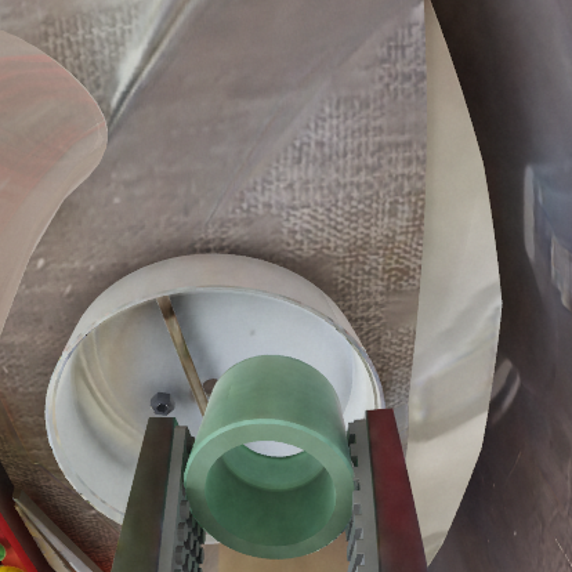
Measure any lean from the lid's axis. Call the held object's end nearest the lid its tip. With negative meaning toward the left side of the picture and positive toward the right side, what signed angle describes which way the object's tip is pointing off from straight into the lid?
+7°
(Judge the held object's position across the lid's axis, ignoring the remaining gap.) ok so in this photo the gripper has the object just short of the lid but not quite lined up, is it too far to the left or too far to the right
too far to the right
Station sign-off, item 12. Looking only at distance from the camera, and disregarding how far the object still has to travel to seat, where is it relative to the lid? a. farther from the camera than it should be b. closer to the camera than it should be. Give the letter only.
b
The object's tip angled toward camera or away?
away
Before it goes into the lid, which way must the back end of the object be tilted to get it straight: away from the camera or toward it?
The back end must be tilted 14° away from the camera.
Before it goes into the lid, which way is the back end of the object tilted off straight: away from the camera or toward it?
The back end is tilted 14° toward the camera.
